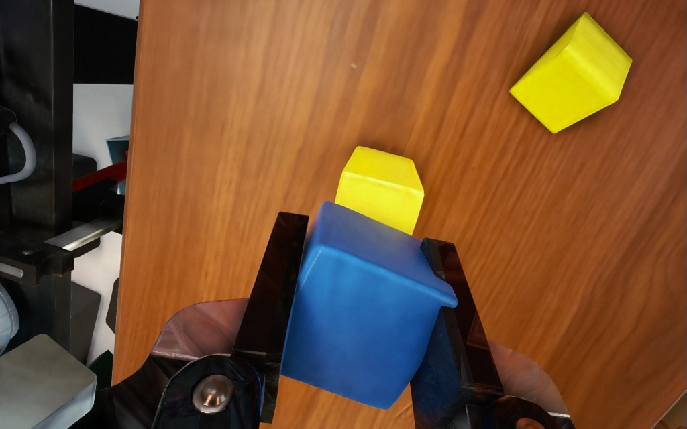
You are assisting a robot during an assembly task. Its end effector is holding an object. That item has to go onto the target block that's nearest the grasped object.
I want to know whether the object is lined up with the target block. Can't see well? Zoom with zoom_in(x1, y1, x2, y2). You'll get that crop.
zoom_in(270, 130, 520, 380)
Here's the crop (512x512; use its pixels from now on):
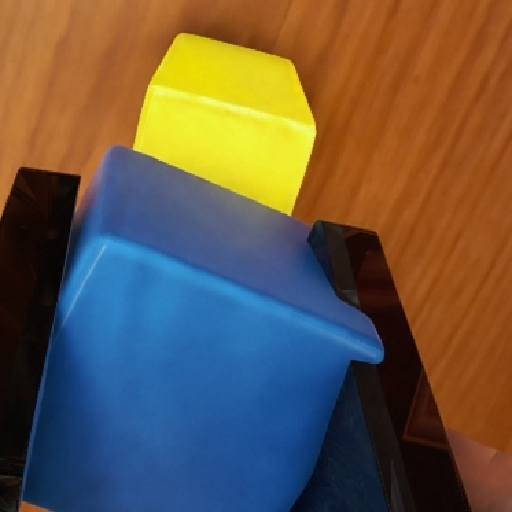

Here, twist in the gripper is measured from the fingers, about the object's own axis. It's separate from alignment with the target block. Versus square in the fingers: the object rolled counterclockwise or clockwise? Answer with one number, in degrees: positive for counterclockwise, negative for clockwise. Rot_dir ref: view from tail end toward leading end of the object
-13

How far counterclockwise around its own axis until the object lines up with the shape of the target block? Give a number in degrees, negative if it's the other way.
12

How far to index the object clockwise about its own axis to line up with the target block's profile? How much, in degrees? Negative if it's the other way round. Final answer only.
-12

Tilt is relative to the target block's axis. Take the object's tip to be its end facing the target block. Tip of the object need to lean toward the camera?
Yes

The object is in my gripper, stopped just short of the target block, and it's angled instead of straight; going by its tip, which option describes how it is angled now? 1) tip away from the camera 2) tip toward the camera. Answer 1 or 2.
1

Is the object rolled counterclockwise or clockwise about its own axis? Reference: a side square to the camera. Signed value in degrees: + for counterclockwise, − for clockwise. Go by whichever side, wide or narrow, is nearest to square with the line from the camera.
-29

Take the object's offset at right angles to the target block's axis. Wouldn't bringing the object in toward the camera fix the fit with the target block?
Yes

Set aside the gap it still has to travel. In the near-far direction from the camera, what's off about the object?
It's too far from the camera.

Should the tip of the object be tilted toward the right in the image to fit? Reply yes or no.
yes
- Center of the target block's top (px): (211, 186)
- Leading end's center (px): (166, 276)
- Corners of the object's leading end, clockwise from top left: (109, 133), (317, 225), (216, 402), (21, 326)
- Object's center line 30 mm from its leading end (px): (176, 419)
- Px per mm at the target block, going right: 5.9
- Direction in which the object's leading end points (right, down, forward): [-0.01, -0.31, 0.95]
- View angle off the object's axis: 27°
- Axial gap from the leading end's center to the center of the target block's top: 27.5 mm
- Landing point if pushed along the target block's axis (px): (182, 201)
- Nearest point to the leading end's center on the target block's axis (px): (203, 258)
